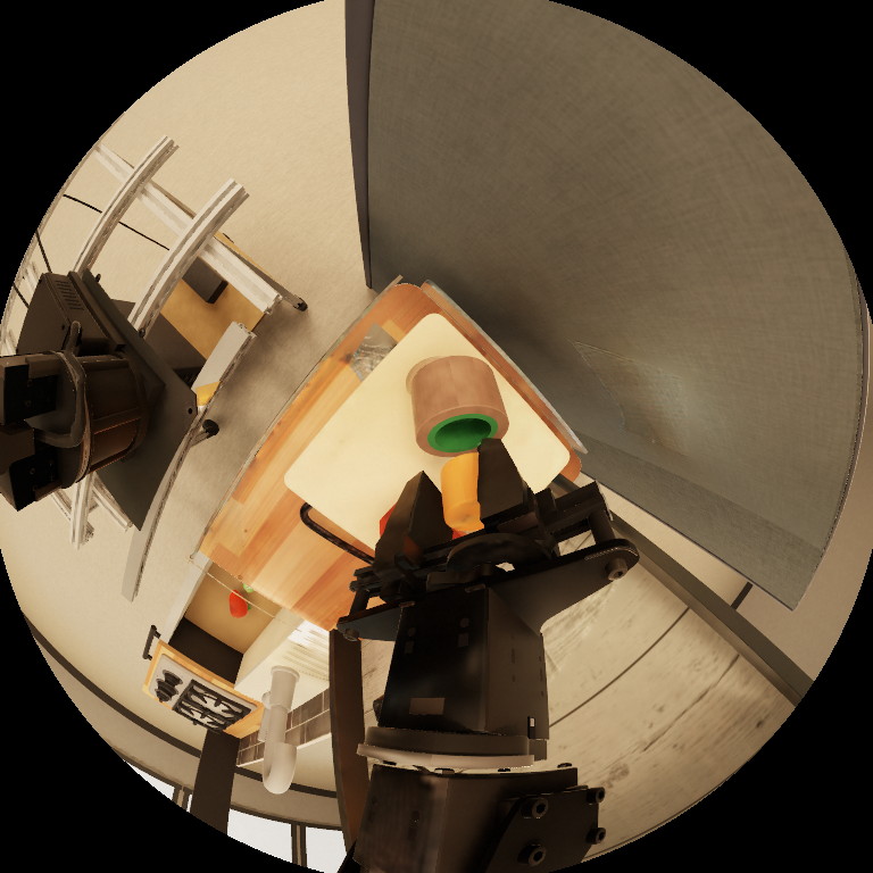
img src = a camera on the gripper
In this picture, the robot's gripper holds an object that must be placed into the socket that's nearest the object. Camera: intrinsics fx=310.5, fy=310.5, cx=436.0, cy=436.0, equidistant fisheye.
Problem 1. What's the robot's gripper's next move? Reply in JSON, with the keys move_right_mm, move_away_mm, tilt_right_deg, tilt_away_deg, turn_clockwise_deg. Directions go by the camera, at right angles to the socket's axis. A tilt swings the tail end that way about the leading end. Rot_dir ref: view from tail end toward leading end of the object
{"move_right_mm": 0.8, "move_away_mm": -2.6, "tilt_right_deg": 1, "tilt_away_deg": 14, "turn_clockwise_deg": 0}
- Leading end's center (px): [468, 471]
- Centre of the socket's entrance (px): [463, 434]
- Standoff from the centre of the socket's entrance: 18.2 mm
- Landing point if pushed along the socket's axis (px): [462, 437]
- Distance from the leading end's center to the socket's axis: 2.8 mm
